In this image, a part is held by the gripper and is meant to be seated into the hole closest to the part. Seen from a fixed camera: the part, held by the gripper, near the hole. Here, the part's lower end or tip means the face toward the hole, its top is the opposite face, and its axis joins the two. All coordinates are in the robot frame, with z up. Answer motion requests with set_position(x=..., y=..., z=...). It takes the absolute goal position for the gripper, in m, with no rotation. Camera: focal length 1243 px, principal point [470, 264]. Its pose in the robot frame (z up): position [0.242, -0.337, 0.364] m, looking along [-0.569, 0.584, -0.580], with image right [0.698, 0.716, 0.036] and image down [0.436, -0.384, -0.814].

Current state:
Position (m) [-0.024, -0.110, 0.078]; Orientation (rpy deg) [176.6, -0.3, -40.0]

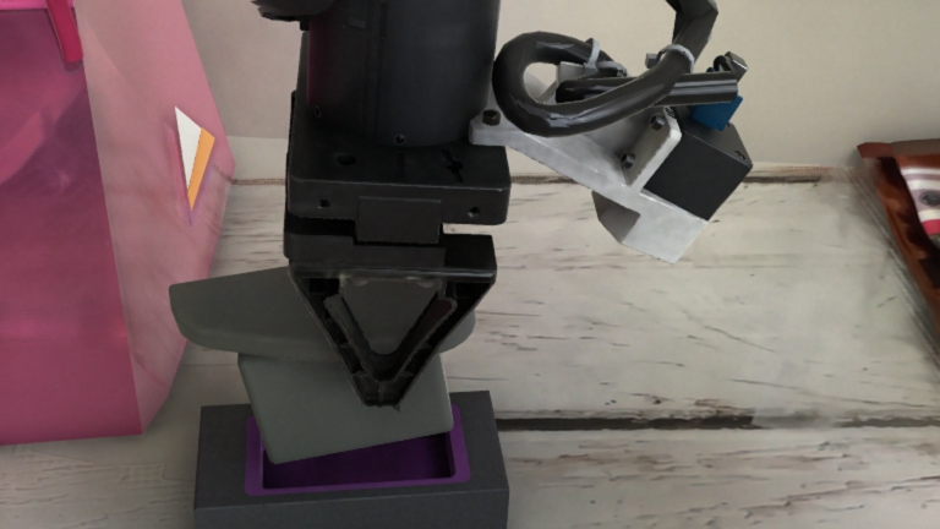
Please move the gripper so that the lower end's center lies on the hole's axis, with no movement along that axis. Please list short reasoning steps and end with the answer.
Now at [-0.024, -0.110, 0.078]
Move by [0.002, -0.004, 0.000]
x: -0.024 + 0.002 = -0.022
y: -0.110 - 0.004 = -0.114
z: 0.078 + 0.000 = 0.078
Final answer: set_position(x=-0.022, y=-0.114, z=0.078)
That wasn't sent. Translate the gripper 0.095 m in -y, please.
set_position(x=-0.024, y=-0.205, z=0.078)
